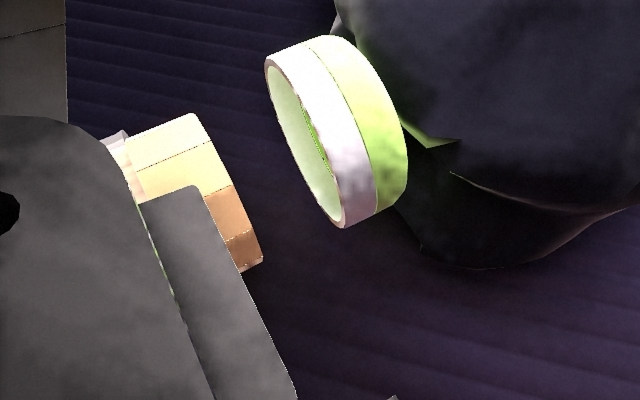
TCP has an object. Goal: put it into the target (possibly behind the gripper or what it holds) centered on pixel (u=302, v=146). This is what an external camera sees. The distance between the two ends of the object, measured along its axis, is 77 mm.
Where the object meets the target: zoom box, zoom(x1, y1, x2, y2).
zoom(140, 0, 450, 310)
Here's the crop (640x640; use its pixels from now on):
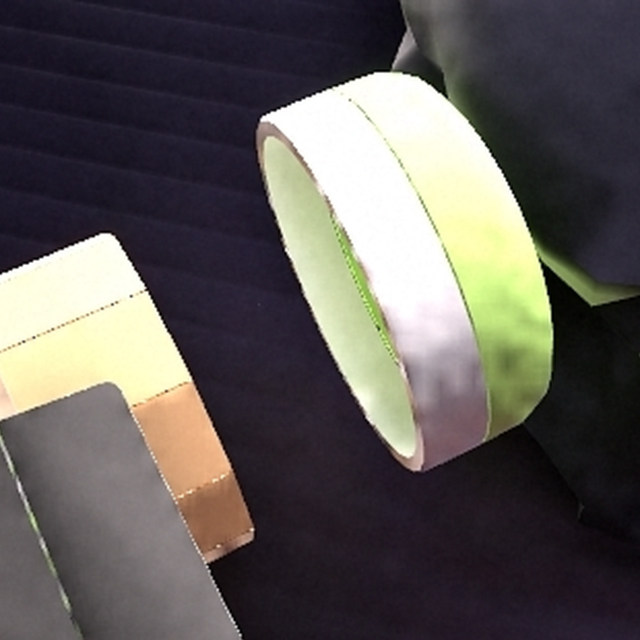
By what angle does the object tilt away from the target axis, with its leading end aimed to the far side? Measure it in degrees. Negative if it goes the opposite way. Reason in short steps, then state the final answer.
If it were straight, the object would be seen about 91° from end-on
It's seen about 86° from end-on
Its rear end leans 91 - 86 = 5° to the near side, so its leading end points to the far side
So: 5
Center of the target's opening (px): (336, 302)
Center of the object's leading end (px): (180, 389)
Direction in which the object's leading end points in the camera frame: [0.87, -0.42, 0.24]
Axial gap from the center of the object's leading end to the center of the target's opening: 20.9 mm
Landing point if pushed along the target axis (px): (340, 316)
